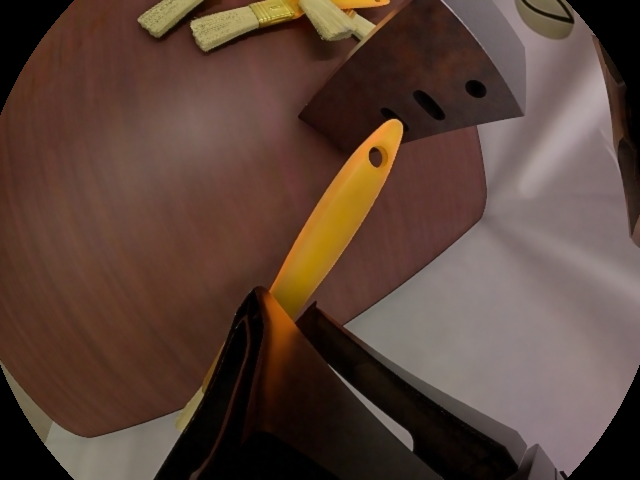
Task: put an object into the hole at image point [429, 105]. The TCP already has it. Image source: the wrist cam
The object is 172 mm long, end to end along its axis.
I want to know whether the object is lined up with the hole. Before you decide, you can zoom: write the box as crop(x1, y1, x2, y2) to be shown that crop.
crop(260, 20, 520, 280)
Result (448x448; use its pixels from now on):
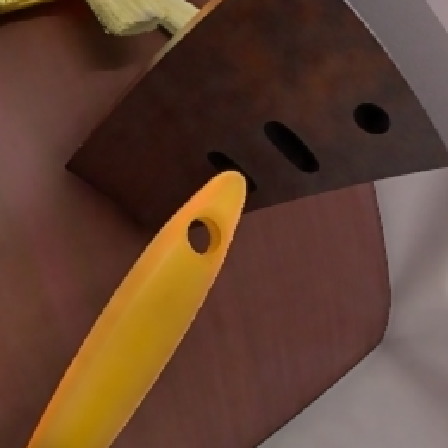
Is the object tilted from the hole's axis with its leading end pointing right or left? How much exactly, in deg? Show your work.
Leading end at (238,174)
50 mm back along its center line: (111,375)
If it were straight, that would be at (125,383)
The difference has a component of 17.5 px left
At about 5.42 px/mm, that's 17.5 / 5.42 = 3.2 mm
Its back end leans asin(3.2 / 50) = 4° that way, so its leading end points right
Answer: 4° right
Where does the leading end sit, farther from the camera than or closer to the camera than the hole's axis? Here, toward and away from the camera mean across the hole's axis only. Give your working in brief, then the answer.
Leading end at (238,174), hole at (292,147)
Gap along the axis ≈ 16.2 mm
Pushed straight in, it lands at (262,129)
Its miss has a component of 2.9 px closer to the camera
Scale that way ≈ 2.81 px/mm
Offset = 2.9 / 2.81 = 1.0 mm
Answer: closer
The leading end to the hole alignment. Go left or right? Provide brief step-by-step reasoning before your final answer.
Leading end at (238,174), hole at (292,147)
Gap along the axis ≈ 16.2 mm
Pushed straight in, it lands at (262,129)
Its miss has a component of 34.9 px left
Scale that way ≈ 4.37 px/mm
Offset = 34.9 / 4.37 = 8.0 mm
Answer: right
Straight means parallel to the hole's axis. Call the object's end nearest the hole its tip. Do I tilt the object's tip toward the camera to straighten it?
No.
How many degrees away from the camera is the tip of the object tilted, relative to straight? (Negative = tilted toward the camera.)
-6°
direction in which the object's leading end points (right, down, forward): [0.53, -0.84, -0.05]
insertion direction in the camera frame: [0.49, -0.87, 0.05]
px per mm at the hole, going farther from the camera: 2.8
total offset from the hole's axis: 8.0 mm
